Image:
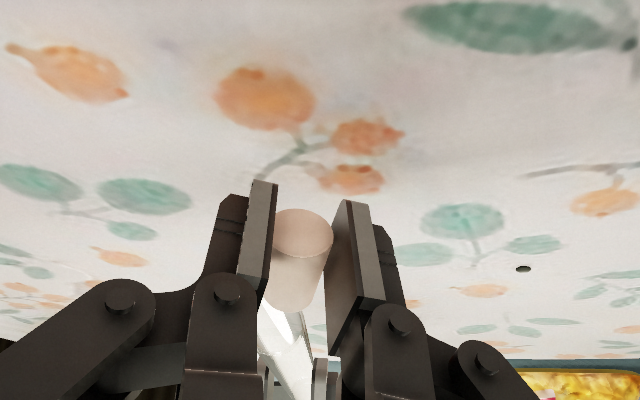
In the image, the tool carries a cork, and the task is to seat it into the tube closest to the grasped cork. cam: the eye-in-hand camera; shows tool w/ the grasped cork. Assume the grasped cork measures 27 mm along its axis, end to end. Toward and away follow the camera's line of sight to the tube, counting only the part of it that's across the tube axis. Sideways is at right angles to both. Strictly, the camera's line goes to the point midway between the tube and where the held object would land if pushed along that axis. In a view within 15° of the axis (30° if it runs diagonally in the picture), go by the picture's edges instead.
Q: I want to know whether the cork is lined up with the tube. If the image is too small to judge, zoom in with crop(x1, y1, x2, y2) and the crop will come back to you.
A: crop(230, 220, 410, 400)
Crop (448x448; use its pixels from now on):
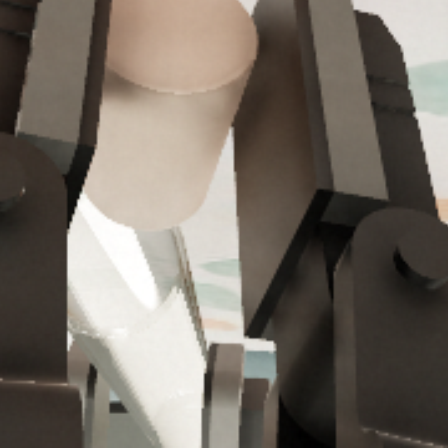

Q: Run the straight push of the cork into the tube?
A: No. Tilt the cork's rear end 18 degrees left and 17 degrees to the near side, pivoting on its leading end. Shift the cork 7 mm left and 5 mm to the near side. Then guide it straight in.
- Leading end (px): (144, 179)
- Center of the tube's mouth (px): (111, 258)
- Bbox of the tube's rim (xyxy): [44, 193, 177, 327]
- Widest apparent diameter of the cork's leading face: 129 px
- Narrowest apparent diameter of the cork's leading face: 102 px
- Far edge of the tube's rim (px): (89, 197)
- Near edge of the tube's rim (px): (133, 322)
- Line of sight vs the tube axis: 15 degrees
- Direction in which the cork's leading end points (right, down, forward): [-0.16, 0.74, 0.65]

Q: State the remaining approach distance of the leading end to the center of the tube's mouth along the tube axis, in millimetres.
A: Hard to tell from nearly end-on: about 3 to 21 mm. A side view would help.
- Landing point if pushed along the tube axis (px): (150, 201)
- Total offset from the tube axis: 9 mm
